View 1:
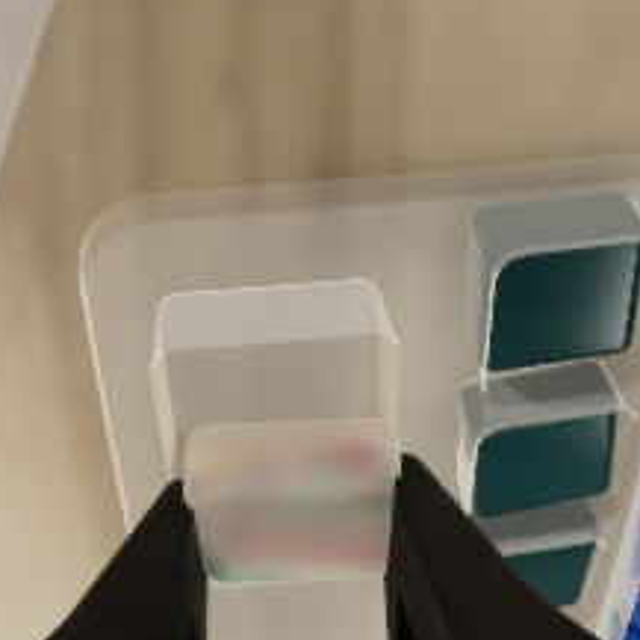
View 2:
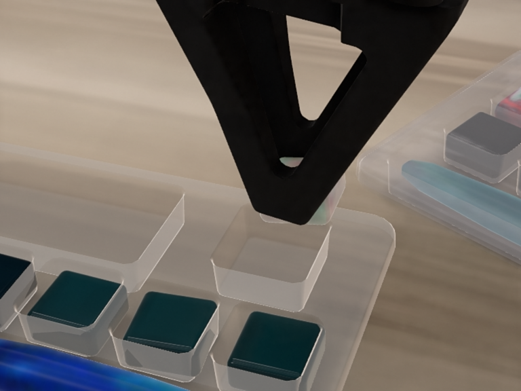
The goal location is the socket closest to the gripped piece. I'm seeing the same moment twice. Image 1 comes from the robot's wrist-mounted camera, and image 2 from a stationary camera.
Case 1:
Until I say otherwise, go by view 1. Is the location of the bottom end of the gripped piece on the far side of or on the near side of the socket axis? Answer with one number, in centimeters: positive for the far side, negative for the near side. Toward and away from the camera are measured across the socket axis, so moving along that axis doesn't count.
-0.95
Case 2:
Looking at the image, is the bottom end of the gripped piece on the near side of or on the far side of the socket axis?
Near side
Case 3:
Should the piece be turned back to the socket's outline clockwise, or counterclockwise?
clockwise
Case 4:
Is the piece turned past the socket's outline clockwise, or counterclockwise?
counterclockwise
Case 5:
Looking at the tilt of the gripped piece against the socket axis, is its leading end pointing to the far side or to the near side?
Near side
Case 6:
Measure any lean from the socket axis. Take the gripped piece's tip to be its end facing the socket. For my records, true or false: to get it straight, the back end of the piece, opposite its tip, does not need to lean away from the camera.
True
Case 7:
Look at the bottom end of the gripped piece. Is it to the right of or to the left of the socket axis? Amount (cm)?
0.12 cm right
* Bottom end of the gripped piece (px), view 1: (295, 464)
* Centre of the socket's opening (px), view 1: (279, 428)
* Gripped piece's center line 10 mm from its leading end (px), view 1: (297, 546)
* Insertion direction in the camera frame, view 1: [-0.11, -0.45, 0.89]
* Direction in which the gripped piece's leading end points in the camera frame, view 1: [-0.03, -0.58, 0.81]
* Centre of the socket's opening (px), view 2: (272, 240)
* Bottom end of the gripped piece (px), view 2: (304, 206)
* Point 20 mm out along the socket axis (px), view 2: (271, 182)
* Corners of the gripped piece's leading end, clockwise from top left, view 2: (282, 186), (347, 188), (328, 228), (259, 225)
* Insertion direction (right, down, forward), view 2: [0.03, 0.80, 0.60]
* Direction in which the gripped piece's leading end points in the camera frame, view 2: [0.14, 0.86, 0.49]
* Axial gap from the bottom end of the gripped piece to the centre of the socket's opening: 1.48 cm
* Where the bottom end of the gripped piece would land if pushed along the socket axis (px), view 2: (304, 249)
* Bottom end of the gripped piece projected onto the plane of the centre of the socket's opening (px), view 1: (283, 370)
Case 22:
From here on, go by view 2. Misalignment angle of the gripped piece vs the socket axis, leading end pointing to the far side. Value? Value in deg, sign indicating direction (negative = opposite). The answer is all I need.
-7
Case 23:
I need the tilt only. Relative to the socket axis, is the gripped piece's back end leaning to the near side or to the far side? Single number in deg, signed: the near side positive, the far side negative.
-7
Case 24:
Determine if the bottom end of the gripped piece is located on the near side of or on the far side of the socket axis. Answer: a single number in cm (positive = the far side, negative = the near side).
-0.38
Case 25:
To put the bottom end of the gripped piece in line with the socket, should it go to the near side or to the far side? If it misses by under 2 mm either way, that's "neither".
Far side
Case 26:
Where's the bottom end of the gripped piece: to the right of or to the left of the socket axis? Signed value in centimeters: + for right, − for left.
0.88
